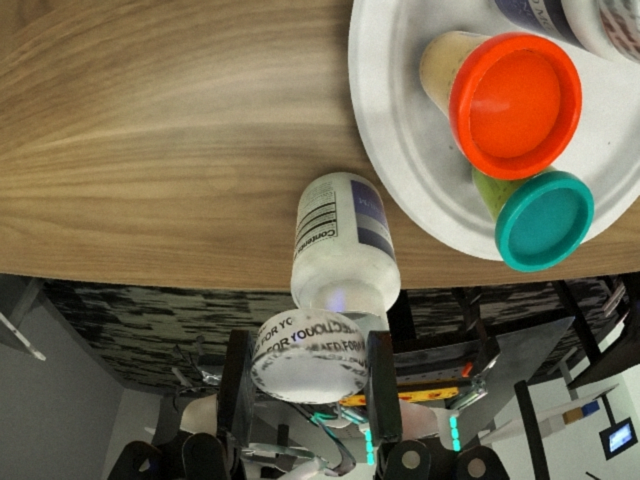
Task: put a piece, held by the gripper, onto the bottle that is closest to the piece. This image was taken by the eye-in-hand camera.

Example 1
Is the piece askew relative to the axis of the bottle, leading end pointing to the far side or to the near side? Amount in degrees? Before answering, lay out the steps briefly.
Leading end at (310, 339)
10 mm back along its center line: (309, 363)
If it were straight, that would be at (310, 364)
The difference has a component of 1.2 px to the near side
At about 1.26 px/mm, that's 1.2 / 1.26 = 1.0 mm
Its back end leans asin(1.0 / 10) = 6° that way, so its leading end points to the far side
So: Far side, 6 degrees
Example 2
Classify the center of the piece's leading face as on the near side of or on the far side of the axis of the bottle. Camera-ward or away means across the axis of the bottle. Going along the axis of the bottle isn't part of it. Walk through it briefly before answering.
Leading end at (310, 339), bottle at (348, 334)
Gap along the axis ≈ 3.7 mm
Pushed straight on, it lands at (311, 331)
Its miss has a component of 3.7 px to the near side
Scale that way ≈ 1.39 px/mm
Offset = 3.7 / 1.39 = 2.7 mm
So: Near side
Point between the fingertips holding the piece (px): (310, 341)
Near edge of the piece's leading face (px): (307, 305)
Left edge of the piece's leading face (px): (259, 338)
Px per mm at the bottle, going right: 2.7
